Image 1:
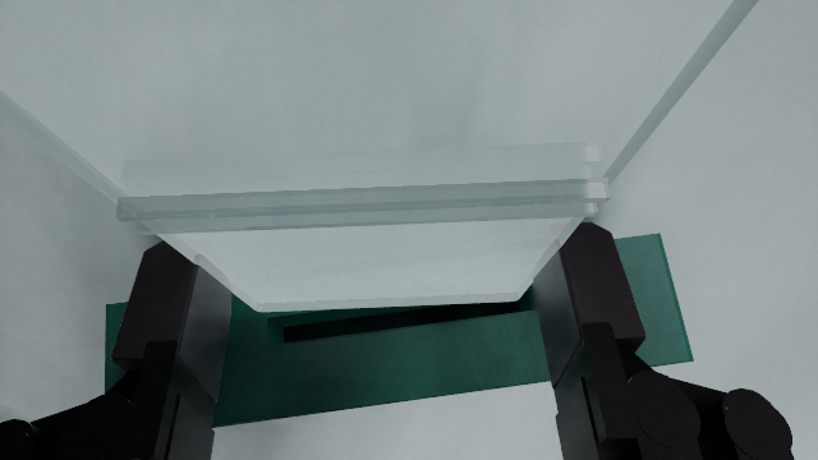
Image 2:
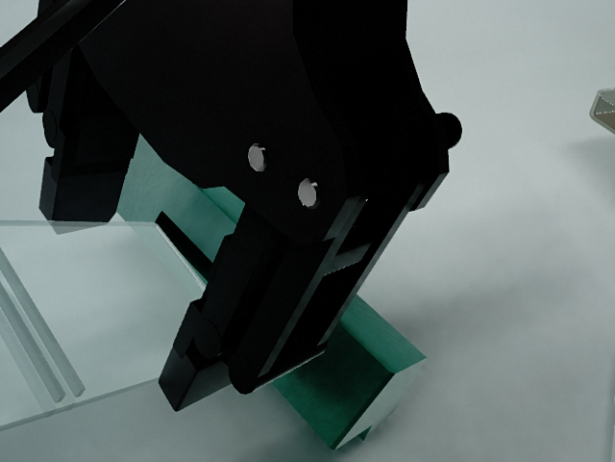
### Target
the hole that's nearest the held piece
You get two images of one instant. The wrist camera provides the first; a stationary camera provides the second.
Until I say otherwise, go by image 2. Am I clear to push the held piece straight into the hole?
No. Swing the held piece's rear end 2.8° toward the top of the picture and 2.2° to the near side, pivoting on its leading end. Roll it 5.2° counterclockwise, as seen from its rear end. Move the held piece 3.2 mm toward the top of the picture. Then slide it straight in.
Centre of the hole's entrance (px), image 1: (402, 313)
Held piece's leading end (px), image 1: (387, 302)
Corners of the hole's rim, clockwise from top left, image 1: (266, 317), (532, 283), (537, 309), (268, 345)
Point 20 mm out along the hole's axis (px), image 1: (401, 297)
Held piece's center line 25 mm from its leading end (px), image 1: (380, 268)
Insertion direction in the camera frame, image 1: [-0.01, 0.28, 0.96]
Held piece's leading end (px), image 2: (201, 283)
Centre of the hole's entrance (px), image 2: (209, 271)
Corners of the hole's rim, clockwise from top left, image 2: (161, 210), (275, 327), (264, 342), (153, 224)
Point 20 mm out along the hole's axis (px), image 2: (160, 273)
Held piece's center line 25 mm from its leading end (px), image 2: (131, 291)
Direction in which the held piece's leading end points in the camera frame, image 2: [0.53, 0.00, 0.85]
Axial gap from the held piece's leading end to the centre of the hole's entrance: 4.6 mm
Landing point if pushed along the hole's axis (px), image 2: (212, 282)
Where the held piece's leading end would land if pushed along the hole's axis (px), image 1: (388, 306)
